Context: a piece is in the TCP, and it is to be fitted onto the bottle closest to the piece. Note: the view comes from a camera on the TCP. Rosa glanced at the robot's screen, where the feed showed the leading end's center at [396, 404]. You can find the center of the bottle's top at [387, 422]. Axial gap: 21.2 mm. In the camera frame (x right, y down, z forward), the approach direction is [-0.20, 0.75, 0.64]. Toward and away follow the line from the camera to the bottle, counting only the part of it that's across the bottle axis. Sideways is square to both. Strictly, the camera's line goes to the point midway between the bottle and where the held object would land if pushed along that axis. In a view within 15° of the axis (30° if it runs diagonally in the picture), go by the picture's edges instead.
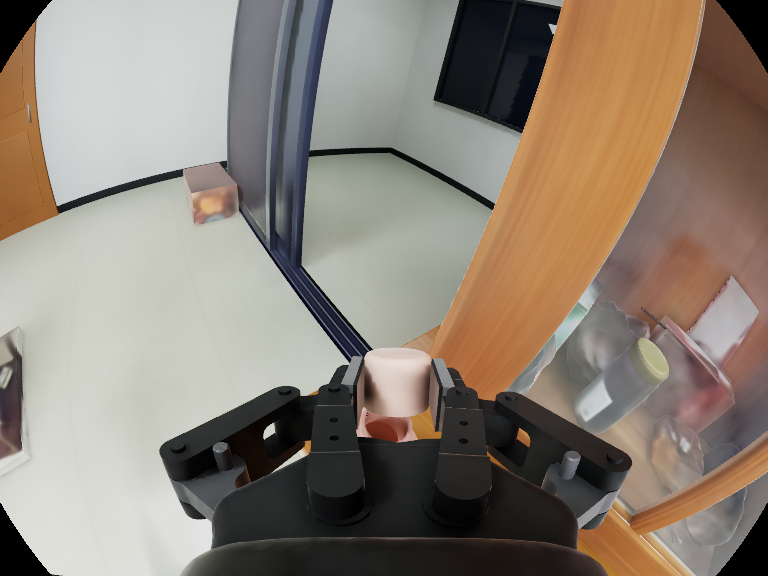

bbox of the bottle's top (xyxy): [361, 400, 412, 446]
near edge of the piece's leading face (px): [380, 415]
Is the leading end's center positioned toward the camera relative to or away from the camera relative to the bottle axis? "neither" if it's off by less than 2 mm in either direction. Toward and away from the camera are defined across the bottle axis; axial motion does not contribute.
neither
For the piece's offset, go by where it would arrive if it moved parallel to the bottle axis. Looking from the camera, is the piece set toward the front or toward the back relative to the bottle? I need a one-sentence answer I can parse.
It is set toward the back.
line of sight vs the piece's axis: 68 degrees
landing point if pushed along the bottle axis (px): [387, 420]
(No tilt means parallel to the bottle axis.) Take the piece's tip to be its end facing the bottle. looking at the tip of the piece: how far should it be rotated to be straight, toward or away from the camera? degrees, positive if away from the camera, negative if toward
+36°
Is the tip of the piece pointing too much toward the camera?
Yes
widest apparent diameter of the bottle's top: 52 px
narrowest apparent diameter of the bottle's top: 45 px
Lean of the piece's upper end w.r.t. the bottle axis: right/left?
left
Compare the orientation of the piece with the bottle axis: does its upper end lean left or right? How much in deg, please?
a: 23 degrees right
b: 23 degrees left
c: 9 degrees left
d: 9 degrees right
b
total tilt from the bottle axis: 42 degrees
